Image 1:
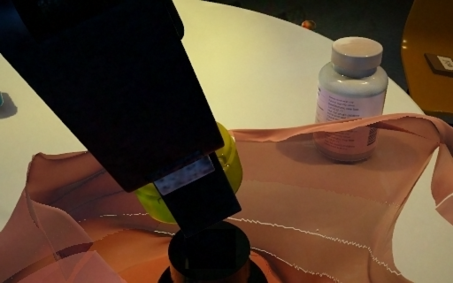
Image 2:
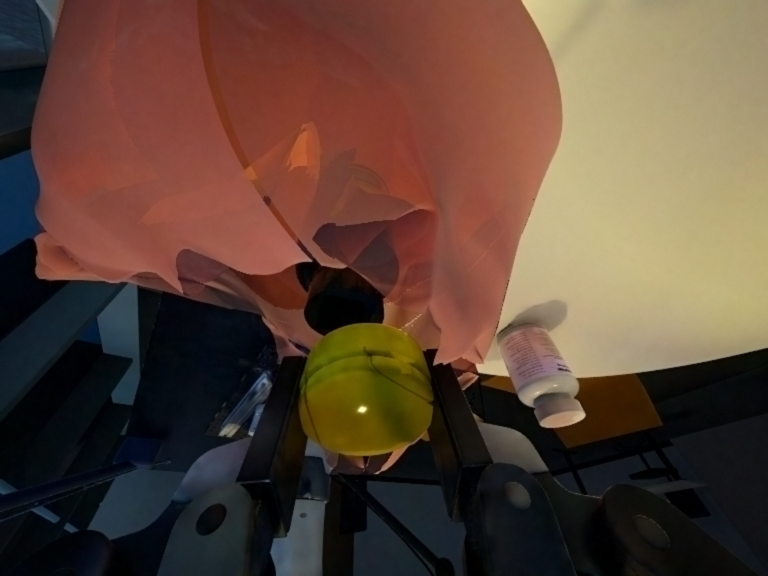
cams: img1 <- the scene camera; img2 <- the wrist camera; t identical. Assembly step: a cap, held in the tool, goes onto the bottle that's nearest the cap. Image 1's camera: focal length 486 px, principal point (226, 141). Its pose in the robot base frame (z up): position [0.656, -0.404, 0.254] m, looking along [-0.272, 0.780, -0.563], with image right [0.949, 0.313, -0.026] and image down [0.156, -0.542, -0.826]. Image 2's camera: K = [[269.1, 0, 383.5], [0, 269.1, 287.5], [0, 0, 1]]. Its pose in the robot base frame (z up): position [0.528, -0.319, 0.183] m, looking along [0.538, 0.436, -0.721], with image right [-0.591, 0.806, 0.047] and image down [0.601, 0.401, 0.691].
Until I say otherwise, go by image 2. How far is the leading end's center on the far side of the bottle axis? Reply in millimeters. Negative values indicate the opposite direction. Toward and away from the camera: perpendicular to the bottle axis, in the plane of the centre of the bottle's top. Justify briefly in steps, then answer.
Image 2: leading end at (366, 371), bottle at (344, 316)
Image 1: leading end at (191, 183), bottle at (209, 247)
Let g be the gap along the axis, d the offset away from image 2's camera, and s the offset to the right in image 2
s ≈ 8.9 mm
In image 2 it looks 17.6 mm out along the axis: 0.76 g + 0.64 d - 0.03 s = 17.6
In image 1 it looks -4.9 mm across the axis (right is positive): 0.99 d - 0.14 s = -4.9
Solving: g = 26.6 mm, d = -3.7 mm
So: -3.7
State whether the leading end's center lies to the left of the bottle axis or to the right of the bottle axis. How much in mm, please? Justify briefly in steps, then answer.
Leading end at (366, 371), bottle at (344, 316)
Gap along the axis ≈ 26.5 mm
Pushed straight on, it lands at (366, 311)
Its miss has a component of 21.9 px to the right
Scale that way ≈ 2.47 px/mm
Offset = 21.9 / 2.47 = 8.9 mm
So: Right, 8.9 mm
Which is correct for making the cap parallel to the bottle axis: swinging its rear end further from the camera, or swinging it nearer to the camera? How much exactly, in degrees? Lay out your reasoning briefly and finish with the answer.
If it were straight, the cap would be seen about 61° from end-on
It's seen about 46° from end-on
Its rear end leans 61 - 46 = 15° nearer to the camera, so its leading end points further from the camera
So: Further, 15°
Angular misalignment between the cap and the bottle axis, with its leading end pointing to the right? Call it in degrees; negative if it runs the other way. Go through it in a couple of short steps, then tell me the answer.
Leading end at (366, 371)
10 mm back along its center line: (367, 396)
If it were straight, that would be at (366, 401)
The difference has a component of 0.2 px to the left
At about 3.3 px/mm, that's 0.2 / 3.3 = 0.1 mm
Its rear end leans asin(0.1 / 10) = 1° that way, so its leading end points to the right
So: 1
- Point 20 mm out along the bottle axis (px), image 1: (206, 210)
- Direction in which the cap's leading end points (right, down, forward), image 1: [0.27, 0.76, 0.59]
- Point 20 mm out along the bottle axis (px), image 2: (341, 359)
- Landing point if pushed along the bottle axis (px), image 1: (196, 233)
